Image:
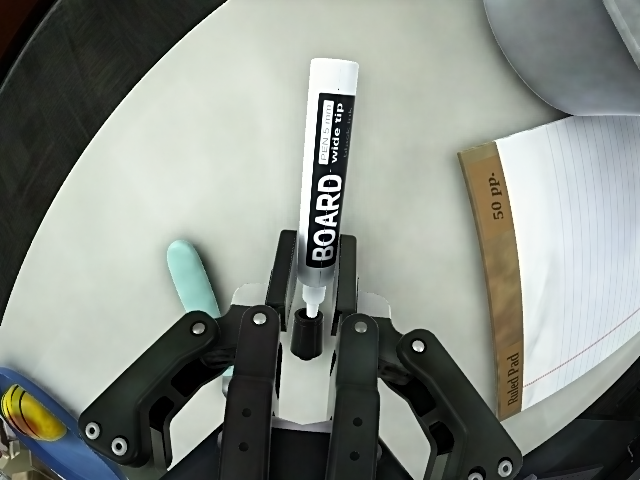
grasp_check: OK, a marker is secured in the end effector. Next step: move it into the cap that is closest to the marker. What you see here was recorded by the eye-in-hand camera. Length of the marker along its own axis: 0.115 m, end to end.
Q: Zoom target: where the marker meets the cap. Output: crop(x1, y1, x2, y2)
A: crop(270, 260, 370, 360)
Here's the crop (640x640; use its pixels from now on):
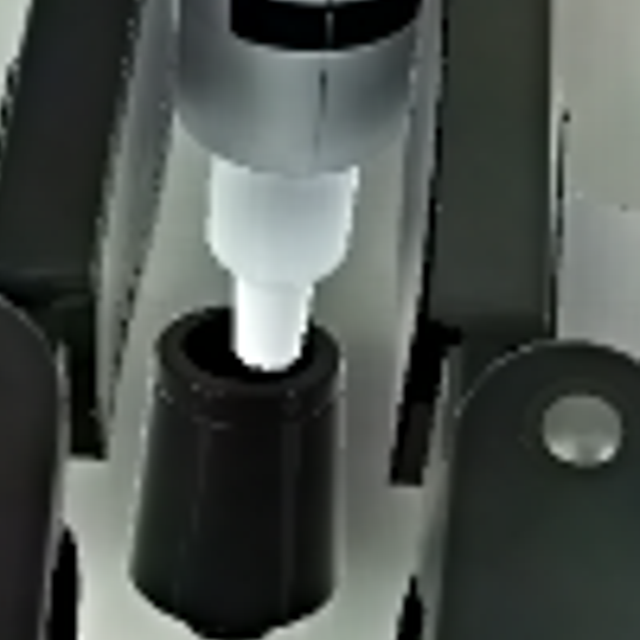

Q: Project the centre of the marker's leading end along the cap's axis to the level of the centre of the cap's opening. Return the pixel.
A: (264, 386)

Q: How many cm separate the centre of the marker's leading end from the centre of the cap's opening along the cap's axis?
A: 0.3 cm

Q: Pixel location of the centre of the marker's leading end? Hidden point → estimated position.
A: (267, 355)

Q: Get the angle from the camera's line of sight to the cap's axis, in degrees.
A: 60

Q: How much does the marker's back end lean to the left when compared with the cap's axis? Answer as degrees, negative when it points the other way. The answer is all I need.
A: -1

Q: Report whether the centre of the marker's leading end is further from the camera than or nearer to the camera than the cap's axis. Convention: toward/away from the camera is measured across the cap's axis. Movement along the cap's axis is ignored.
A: nearer

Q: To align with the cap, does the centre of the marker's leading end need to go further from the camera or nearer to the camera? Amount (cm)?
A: 0.6 cm further

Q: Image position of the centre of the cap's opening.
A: (249, 347)

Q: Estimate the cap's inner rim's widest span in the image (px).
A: 134

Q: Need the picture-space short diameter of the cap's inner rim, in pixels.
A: 66

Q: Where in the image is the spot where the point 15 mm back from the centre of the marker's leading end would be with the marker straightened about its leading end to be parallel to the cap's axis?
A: (280, 183)

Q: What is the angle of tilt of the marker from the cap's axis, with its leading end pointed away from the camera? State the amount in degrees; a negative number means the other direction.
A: 13

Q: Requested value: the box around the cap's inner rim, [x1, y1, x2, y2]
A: [181, 315, 315, 382]

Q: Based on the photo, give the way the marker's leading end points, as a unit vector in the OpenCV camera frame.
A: [-0.08, 0.87, 0.48]

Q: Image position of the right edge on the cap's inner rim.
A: (316, 352)
